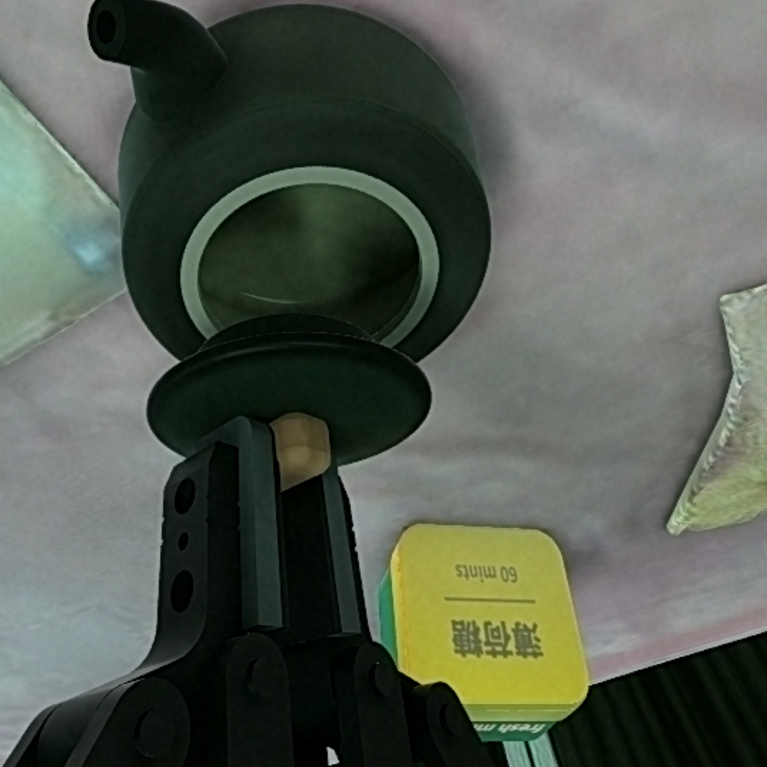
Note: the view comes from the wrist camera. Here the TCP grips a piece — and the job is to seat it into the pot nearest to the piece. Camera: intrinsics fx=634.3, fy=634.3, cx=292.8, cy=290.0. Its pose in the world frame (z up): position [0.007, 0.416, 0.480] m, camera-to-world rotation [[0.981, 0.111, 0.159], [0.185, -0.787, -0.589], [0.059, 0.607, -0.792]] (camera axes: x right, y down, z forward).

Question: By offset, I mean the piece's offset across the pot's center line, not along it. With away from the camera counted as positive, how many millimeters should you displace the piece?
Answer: -14.0 mm
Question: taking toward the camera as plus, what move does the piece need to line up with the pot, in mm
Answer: +14.0 mm
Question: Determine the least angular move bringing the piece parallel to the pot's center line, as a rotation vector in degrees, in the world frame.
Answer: [-15, -3, 0]
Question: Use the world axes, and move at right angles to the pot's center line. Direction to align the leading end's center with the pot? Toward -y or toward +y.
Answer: +y
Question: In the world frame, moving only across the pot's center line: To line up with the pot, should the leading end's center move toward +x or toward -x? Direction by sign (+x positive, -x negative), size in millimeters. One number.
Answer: 3.2
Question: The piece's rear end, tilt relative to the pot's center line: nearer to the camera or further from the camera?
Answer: Further
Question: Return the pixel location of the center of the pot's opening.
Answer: (310, 284)
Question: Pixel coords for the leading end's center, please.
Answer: (287, 366)
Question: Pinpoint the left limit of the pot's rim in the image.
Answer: (198, 295)
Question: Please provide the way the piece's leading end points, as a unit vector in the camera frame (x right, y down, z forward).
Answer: [-0.06, -0.79, 0.61]
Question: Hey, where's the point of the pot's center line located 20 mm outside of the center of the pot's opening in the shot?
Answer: (318, 344)
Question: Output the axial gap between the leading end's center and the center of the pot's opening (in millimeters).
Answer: 11.0
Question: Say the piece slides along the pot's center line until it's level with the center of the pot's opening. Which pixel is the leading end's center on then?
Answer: (284, 334)
